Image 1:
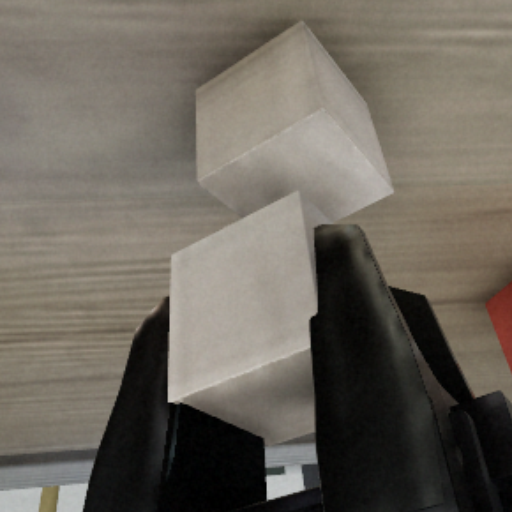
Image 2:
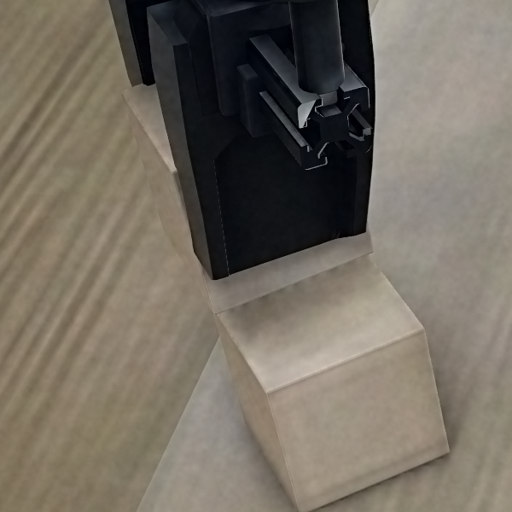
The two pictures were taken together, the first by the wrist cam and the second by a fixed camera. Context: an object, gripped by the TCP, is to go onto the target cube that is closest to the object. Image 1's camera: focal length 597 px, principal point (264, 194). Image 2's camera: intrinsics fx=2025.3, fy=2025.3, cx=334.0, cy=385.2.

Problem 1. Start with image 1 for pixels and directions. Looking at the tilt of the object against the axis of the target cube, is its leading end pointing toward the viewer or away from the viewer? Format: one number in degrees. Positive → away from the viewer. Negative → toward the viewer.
-1
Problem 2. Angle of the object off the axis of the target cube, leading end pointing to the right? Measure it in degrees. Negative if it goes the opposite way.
0
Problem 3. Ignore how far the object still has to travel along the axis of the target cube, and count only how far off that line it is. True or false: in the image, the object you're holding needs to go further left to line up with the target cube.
False
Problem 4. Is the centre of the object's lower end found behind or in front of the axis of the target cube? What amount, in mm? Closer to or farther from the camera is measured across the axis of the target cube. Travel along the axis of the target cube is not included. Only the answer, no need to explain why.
behind, 7 mm
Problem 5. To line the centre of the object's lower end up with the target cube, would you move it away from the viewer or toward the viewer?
toward
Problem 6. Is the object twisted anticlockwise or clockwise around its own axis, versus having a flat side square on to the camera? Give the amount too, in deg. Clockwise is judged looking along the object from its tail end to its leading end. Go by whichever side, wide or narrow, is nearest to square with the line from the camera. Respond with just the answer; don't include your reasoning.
anticlockwise, 30°
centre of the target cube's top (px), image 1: (298, 188)
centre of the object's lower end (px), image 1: (275, 258)
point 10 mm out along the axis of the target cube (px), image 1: (305, 227)
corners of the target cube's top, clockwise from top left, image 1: (195, 182), (323, 107), (396, 193), (279, 250)
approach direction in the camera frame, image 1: [-0.09, -0.74, 0.67]
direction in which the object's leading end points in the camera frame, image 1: [-0.08, -0.75, 0.66]
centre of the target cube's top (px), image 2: (314, 313)
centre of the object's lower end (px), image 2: (266, 241)
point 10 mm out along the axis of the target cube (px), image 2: (302, 266)
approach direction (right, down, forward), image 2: [0.19, 0.75, 0.64]
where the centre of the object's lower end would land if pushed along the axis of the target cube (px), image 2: (280, 292)
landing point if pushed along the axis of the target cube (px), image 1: (270, 214)
